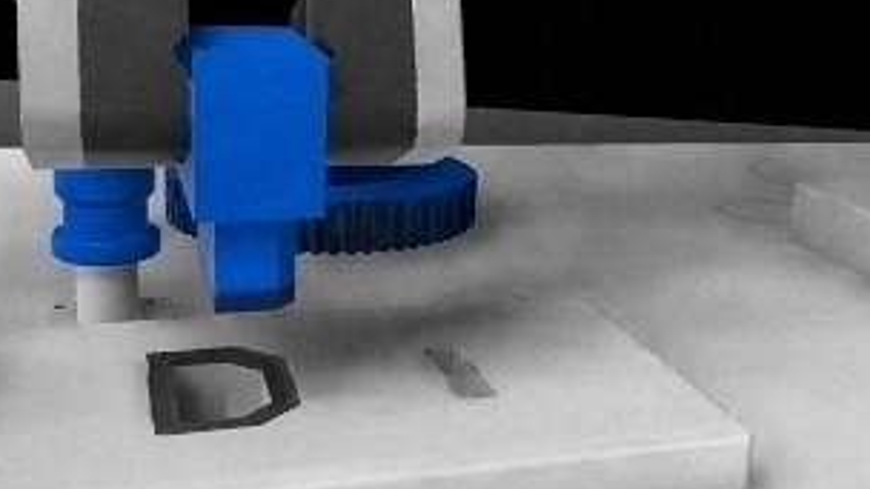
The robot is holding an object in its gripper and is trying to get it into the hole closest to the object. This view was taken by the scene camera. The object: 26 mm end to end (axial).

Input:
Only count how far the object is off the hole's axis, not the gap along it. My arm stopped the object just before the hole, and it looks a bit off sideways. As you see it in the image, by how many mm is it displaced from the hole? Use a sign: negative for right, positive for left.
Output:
-3 mm
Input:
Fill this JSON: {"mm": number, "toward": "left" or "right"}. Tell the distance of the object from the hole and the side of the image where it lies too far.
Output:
{"mm": 3, "toward": "right"}
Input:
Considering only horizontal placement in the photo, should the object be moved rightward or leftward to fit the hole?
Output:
It should be moved leftward.
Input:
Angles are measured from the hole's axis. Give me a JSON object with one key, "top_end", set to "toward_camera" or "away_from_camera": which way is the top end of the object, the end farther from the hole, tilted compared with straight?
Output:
{"top_end": "toward_camera"}
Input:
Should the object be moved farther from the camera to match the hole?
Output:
Yes
